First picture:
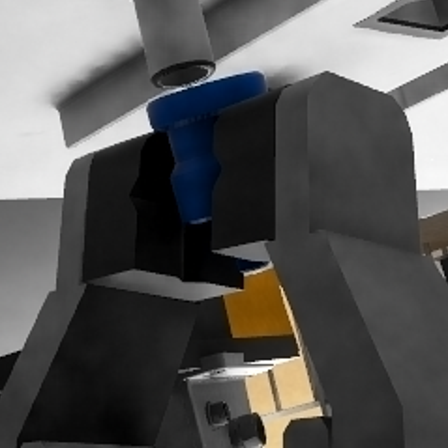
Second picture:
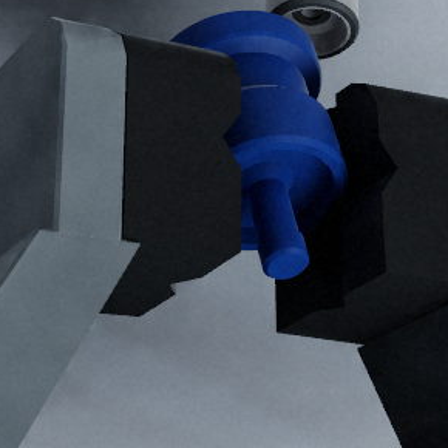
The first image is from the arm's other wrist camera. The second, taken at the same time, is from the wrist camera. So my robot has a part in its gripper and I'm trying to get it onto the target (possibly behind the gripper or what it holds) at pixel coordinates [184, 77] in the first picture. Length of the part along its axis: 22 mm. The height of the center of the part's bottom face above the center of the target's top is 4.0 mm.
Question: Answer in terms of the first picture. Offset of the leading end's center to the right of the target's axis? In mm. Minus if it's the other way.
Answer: +2.0

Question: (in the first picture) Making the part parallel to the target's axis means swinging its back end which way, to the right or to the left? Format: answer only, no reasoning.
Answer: left

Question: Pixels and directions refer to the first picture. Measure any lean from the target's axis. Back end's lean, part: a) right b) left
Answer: a

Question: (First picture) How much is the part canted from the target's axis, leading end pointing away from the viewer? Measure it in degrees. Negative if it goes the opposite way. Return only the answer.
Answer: -14

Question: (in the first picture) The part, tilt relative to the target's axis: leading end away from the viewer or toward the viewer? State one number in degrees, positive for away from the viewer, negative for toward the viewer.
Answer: -14

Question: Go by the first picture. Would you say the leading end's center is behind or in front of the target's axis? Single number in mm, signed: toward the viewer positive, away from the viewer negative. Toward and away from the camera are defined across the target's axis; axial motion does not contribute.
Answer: +6.6
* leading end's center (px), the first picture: [203, 87]
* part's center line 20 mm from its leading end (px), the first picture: [250, 251]
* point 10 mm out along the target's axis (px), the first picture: [202, 152]
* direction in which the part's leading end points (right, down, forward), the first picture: [-0.28, -0.95, 0.13]
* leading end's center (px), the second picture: [232, 69]
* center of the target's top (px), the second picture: [311, 32]
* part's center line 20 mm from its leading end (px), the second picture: [281, 245]
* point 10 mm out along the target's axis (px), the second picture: [312, 123]
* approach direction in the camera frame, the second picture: [-0.07, -0.73, 0.68]
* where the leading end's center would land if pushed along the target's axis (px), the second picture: [233, 33]
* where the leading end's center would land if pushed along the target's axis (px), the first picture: [196, 56]

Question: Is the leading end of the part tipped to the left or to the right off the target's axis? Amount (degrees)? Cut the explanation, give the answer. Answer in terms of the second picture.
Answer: left, 12°

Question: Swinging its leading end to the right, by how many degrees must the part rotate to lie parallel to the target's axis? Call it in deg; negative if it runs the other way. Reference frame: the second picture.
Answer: +12
